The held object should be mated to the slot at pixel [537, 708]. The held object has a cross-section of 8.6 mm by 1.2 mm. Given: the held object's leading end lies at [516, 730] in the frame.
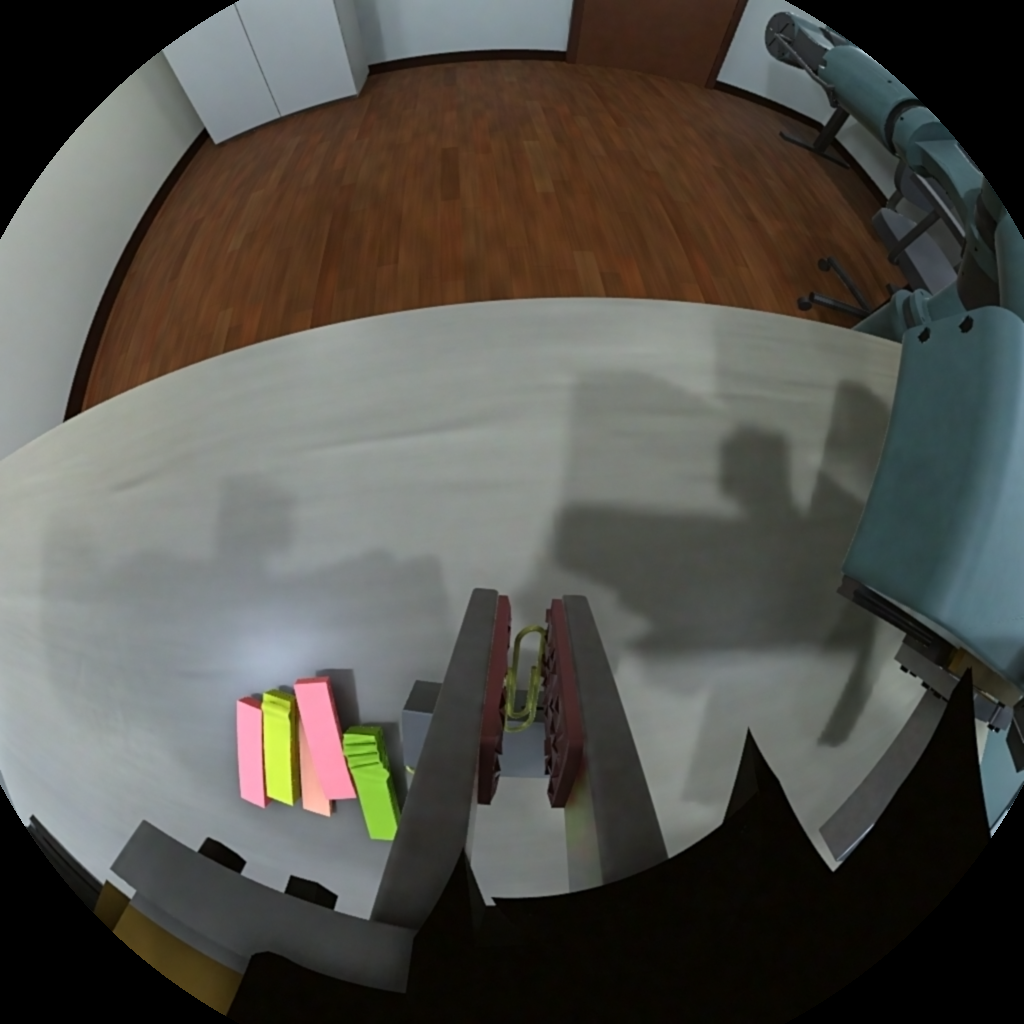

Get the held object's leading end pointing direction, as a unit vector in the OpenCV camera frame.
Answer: [-0.07, 0.94, 0.32]
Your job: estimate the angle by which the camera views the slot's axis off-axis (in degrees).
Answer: 58°
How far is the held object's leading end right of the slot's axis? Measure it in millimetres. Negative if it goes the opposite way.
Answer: -4.6
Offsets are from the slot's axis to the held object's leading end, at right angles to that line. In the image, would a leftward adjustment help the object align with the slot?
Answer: No
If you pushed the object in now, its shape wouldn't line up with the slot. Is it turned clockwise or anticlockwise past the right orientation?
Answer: It's turned anticlockwise past it.
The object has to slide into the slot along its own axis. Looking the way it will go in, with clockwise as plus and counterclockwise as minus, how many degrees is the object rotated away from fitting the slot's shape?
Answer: -22°
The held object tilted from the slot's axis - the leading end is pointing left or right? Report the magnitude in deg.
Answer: Left, 1°
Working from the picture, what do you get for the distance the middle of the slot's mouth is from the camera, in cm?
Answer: 11.9 cm
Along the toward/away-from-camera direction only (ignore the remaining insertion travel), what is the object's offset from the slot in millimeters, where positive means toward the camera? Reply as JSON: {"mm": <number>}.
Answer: {"mm": 16.2}
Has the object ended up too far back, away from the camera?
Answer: No
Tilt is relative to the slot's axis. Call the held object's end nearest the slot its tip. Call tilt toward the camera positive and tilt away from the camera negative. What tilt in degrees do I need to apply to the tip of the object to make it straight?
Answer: +14°
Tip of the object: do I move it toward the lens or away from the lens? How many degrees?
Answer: Toward the lens, 14°
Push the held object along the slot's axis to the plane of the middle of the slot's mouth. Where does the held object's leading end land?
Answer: [515, 738]
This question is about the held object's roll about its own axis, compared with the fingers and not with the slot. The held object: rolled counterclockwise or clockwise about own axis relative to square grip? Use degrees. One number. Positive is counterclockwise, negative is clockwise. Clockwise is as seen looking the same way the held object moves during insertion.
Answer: 23
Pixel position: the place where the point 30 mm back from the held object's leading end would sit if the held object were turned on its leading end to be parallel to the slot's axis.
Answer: [528, 621]
